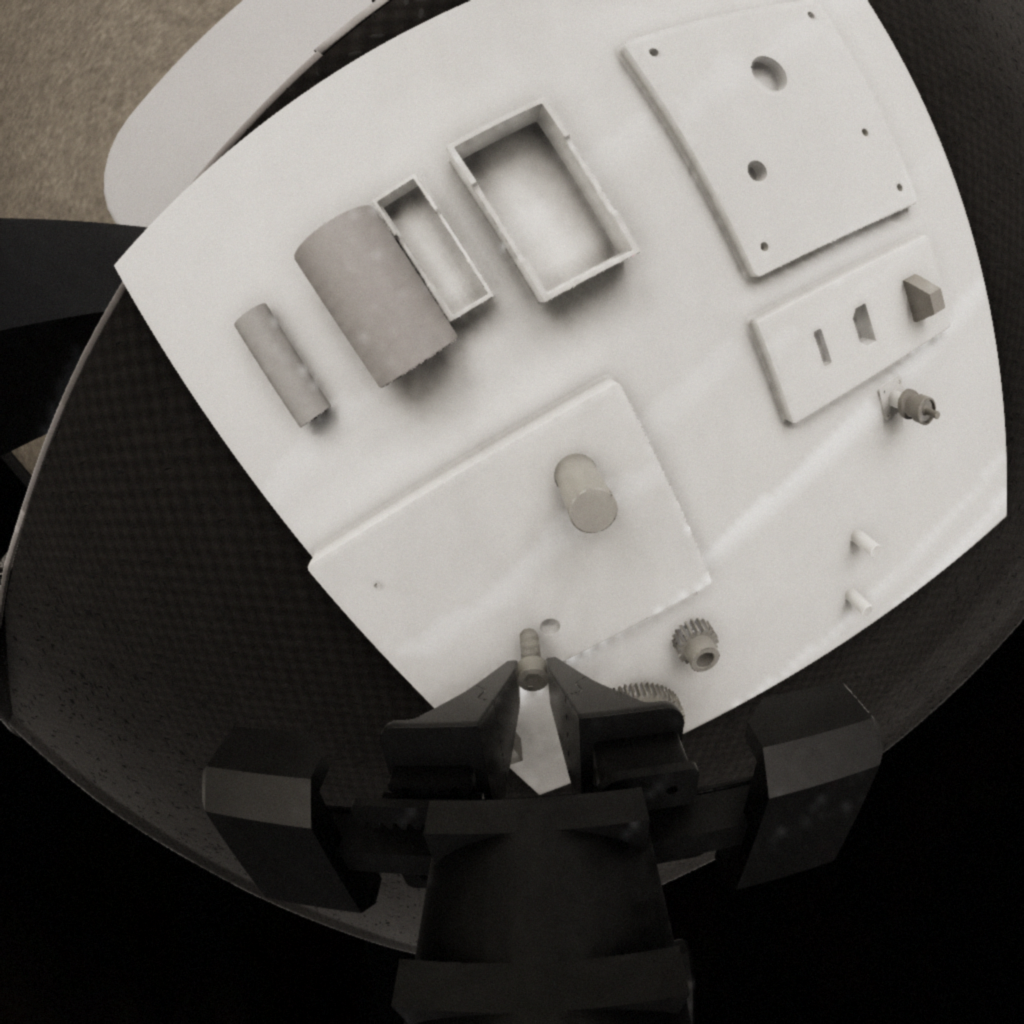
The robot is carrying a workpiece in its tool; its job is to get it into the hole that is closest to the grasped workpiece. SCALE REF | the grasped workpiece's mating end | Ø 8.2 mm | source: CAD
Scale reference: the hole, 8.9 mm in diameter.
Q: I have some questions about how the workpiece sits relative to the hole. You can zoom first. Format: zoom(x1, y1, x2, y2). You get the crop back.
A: zoom(480, 600, 590, 710)
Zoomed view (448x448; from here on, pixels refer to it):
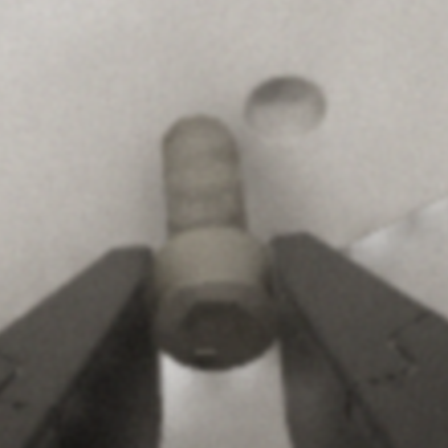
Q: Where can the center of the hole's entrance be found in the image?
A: [285, 110]
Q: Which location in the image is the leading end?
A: [199, 144]
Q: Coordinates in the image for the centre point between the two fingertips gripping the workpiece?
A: [225, 268]
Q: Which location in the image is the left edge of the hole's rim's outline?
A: [245, 116]
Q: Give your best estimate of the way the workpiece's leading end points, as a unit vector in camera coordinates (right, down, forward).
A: [-0.04, -0.42, 0.91]
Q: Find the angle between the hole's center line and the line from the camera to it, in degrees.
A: 38°
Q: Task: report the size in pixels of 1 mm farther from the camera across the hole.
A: 7.1
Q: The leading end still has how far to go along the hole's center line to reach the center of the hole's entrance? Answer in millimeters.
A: 7 mm
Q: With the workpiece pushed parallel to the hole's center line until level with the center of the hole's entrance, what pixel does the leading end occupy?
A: [194, 104]
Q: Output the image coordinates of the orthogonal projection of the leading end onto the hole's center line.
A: [292, 149]
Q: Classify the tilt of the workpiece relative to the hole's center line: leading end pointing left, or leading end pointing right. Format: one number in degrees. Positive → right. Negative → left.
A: 1
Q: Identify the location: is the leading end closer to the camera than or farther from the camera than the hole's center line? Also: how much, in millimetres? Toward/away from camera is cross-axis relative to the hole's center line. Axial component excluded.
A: Closer, 3 mm
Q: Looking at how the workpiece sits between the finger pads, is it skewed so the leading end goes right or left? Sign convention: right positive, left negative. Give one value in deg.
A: -2
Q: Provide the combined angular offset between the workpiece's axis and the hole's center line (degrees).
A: 1°
